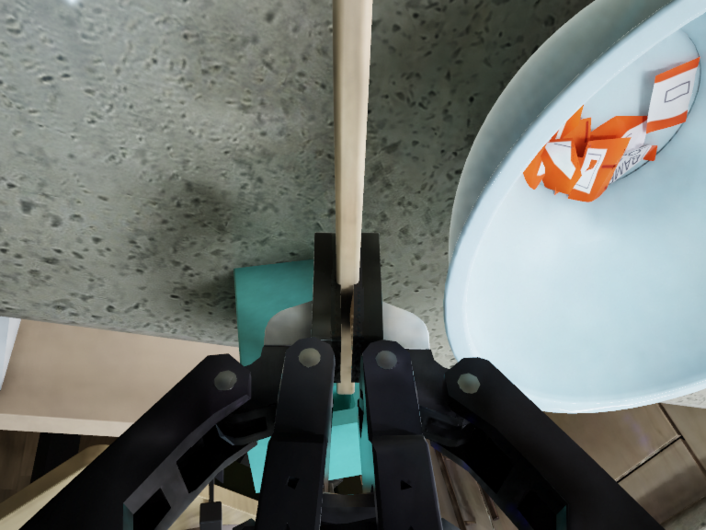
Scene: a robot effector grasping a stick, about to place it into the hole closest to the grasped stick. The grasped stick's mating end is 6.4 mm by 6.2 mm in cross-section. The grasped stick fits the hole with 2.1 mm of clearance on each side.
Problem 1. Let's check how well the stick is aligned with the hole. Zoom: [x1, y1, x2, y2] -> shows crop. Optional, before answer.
[280, 300, 400, 420]
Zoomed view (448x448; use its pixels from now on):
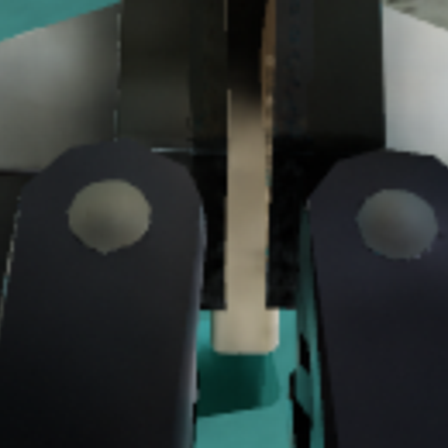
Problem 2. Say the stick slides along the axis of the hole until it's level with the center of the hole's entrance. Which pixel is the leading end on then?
[242, 379]
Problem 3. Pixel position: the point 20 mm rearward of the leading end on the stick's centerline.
[246, 216]
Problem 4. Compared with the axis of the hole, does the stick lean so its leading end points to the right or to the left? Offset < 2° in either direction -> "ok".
ok
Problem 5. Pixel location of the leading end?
[243, 324]
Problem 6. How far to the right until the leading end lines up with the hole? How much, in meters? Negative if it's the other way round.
-0.0022
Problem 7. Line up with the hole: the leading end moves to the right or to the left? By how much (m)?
Left, 0.0022 m
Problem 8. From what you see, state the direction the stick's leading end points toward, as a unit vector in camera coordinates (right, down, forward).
[-0.02, 0.63, 0.78]
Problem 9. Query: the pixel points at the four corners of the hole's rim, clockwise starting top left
[157, 328], [262, 312], [284, 404], [175, 421]
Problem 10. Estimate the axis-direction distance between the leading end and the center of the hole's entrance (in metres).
0.0093 m
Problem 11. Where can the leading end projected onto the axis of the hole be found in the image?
[220, 310]
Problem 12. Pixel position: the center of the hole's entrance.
[220, 365]
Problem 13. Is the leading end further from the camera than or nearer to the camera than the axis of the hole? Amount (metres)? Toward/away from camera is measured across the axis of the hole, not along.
Nearer, 0.0015 m
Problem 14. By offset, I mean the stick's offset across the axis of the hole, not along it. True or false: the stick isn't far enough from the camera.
True
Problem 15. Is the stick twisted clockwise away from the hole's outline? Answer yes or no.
Yes
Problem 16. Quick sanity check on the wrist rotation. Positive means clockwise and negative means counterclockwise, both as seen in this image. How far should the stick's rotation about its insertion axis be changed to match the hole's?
-9.5°
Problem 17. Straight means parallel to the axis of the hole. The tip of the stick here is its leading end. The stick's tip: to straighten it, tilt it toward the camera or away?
Toward, by 7.1°.
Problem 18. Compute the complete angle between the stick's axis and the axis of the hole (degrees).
7.1°
